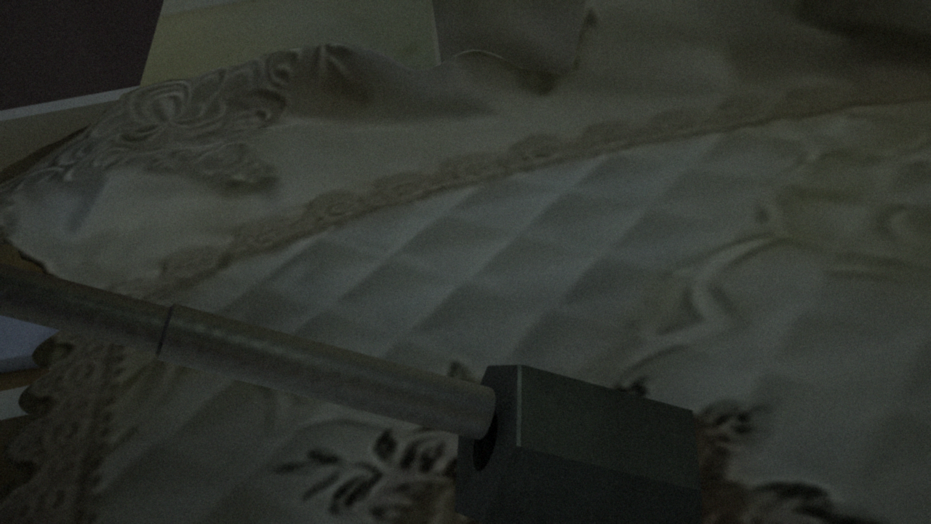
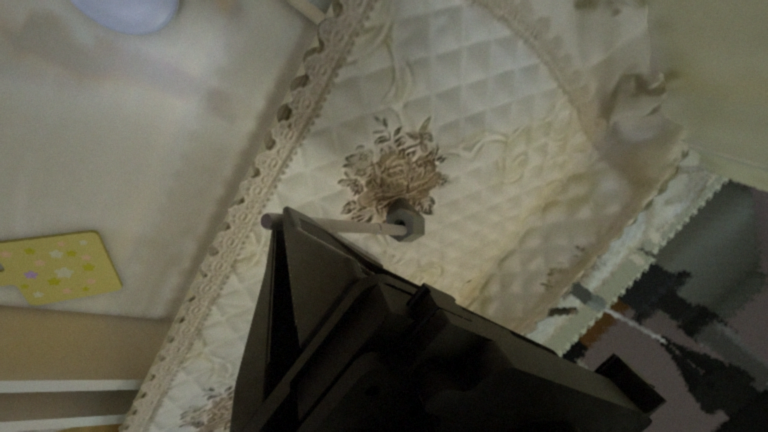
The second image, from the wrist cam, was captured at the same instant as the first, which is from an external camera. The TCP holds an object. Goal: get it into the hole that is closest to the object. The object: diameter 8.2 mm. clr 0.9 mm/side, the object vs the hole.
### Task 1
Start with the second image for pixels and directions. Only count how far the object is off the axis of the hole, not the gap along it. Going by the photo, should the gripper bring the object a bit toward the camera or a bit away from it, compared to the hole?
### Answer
A bit away from the camera, 4.2 mm.
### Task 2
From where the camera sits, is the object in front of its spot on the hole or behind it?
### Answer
in front
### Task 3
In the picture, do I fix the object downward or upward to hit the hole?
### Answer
Fix it upward in the picture.
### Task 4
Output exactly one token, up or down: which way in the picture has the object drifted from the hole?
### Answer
down
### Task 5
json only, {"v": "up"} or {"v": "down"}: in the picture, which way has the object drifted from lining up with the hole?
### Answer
{"v": "down"}
